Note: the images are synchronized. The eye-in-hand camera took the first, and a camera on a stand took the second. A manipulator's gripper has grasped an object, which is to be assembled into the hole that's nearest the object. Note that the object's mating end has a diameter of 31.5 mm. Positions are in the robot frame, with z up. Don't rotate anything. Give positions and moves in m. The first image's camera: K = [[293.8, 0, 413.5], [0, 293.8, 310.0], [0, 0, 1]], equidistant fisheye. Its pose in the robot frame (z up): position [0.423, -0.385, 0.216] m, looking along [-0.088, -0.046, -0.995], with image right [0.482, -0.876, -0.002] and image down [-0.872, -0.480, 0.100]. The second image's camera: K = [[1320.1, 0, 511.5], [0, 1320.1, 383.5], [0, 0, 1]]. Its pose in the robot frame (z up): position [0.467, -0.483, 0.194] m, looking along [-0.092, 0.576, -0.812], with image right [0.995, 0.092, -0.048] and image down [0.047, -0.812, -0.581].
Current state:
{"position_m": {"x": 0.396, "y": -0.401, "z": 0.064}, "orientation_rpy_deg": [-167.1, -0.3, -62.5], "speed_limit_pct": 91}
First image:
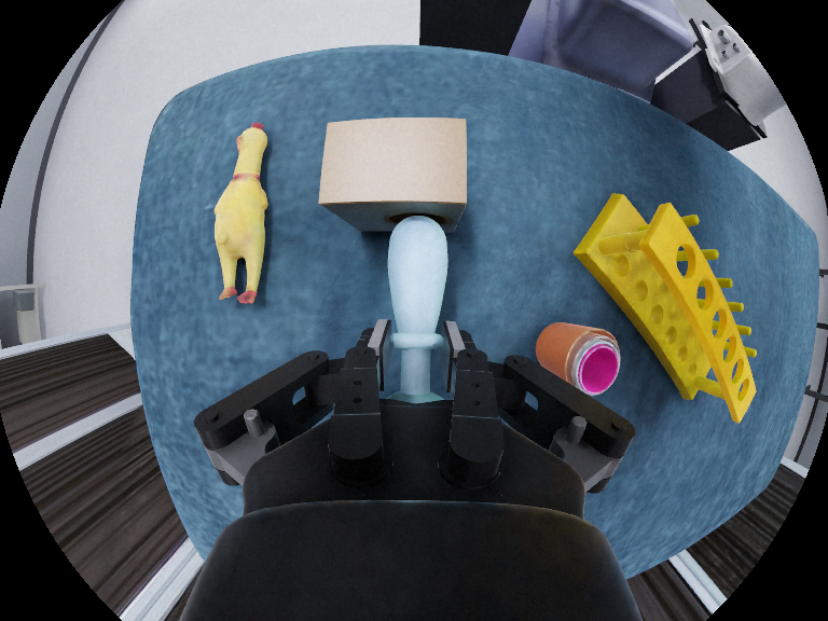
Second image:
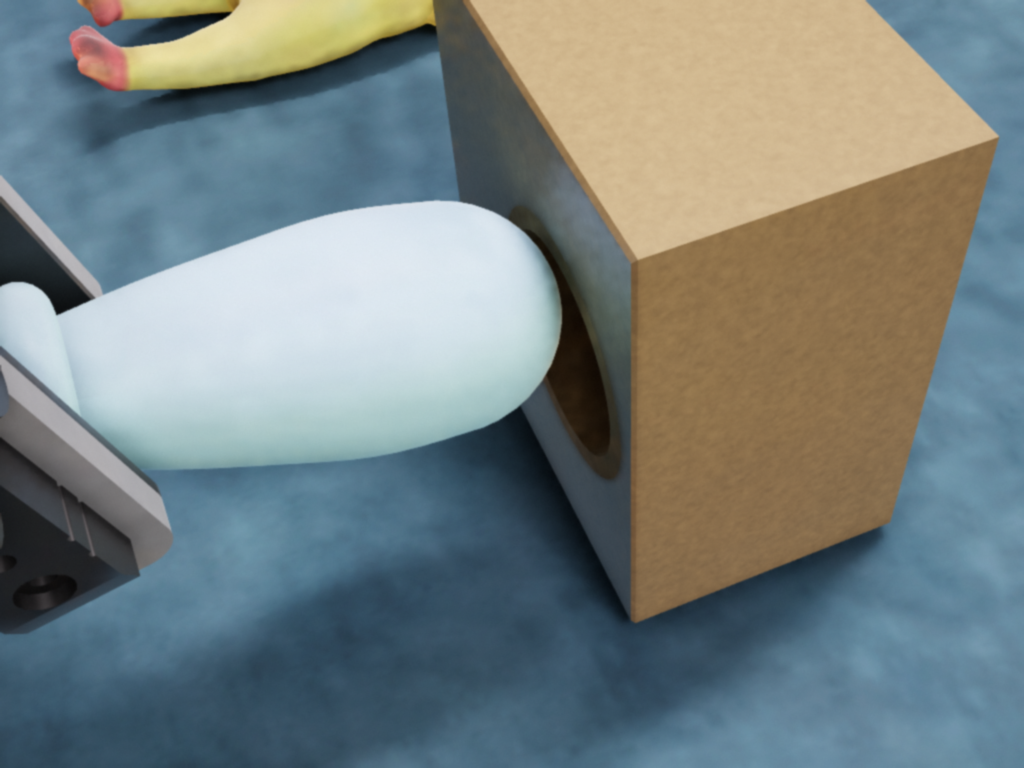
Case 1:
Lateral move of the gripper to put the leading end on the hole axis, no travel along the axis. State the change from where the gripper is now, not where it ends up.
{"x": 0.000, "y": 0.000, "z": -0.012}
